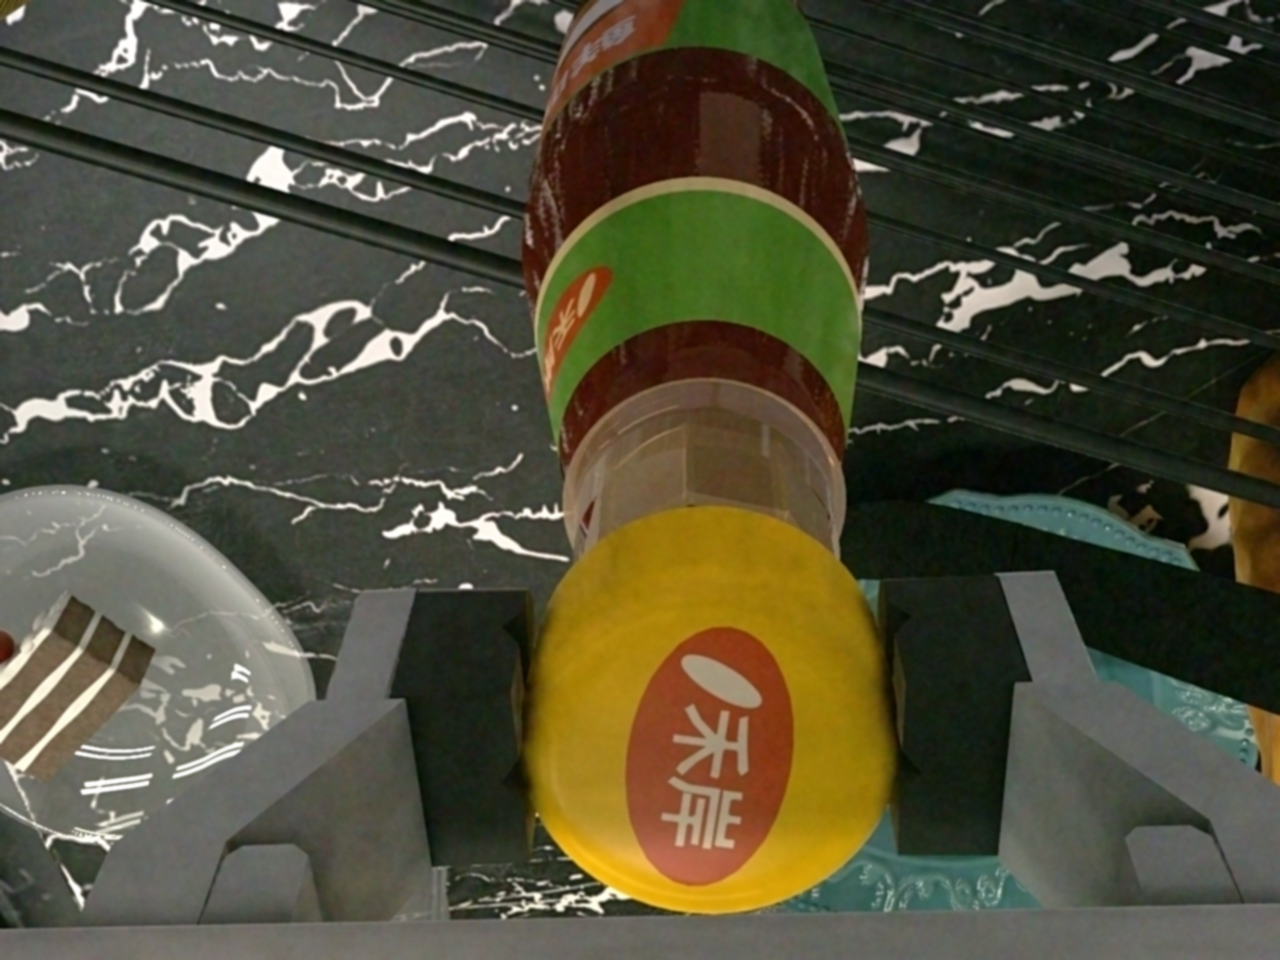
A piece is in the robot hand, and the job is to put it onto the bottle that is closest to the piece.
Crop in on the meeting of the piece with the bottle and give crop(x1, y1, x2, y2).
crop(390, 330, 970, 910)
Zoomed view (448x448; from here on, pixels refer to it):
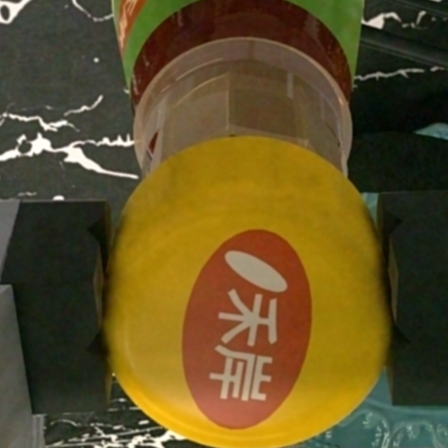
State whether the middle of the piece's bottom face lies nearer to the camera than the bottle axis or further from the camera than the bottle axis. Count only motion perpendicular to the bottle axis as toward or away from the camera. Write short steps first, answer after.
Leading end at (245, 261), bottle at (245, 211)
Gap along the axis ≈ 13.0 mm
Pushed straight on, it lands at (243, 198)
Its miss has a component of 12.9 px nearer to the camera
Scale that way ≈ 6.58 px/mm
Offset = 12.9 / 6.58 = 2.0 mm
So: nearer
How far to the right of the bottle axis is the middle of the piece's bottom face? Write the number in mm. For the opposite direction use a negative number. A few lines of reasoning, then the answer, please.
Leading end at (245, 261), bottle at (245, 211)
Gap along the axis ≈ 13.0 mm
Pushed straight on, it lands at (243, 198)
Its miss has a component of 1.5 px to the left
Scale that way ≈ 7.96 px/mm
Offset = 1.5 / 7.96 = 0.2 mm
So: -0.2
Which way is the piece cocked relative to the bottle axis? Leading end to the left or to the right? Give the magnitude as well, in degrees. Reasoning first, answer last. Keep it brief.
Leading end at (245, 261)
10 mm back along its center line: (246, 300)
If it were straight, that would be at (247, 316)
The difference has a component of 0.7 px to the left
At about 9.23 px/mm, that's 0.7 / 9.23 = 0.1 mm
Its back end leans asin(0.1 / 10) = 1° that way, so its leading end points to the right
So: right, 1°
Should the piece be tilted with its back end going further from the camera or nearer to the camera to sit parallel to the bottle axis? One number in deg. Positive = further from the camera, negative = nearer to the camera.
12
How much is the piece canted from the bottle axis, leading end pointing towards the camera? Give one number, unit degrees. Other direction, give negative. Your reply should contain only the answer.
-12
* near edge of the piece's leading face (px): (241, 134)
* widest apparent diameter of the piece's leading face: 268 px
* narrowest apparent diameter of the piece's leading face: 242 px
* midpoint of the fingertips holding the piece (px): (244, 236)
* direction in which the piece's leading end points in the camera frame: [0.03, -0.31, 0.95]
